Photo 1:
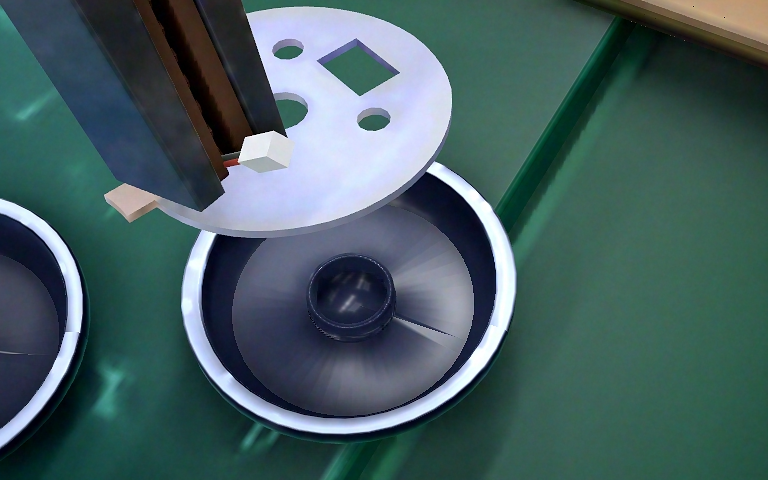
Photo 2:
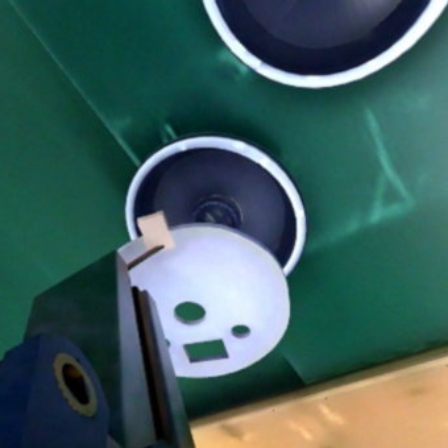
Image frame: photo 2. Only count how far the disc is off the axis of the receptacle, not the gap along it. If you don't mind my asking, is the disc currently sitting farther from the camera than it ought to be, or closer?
closer
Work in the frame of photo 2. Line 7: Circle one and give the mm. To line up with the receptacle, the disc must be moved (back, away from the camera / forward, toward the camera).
Back, away from the camera, 6.5 mm
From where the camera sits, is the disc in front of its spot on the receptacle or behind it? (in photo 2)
in front
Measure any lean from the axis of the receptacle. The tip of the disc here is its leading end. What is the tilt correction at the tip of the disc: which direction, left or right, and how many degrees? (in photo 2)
Right, 9°
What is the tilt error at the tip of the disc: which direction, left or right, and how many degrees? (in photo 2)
Left, 9°
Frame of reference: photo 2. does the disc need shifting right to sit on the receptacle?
no
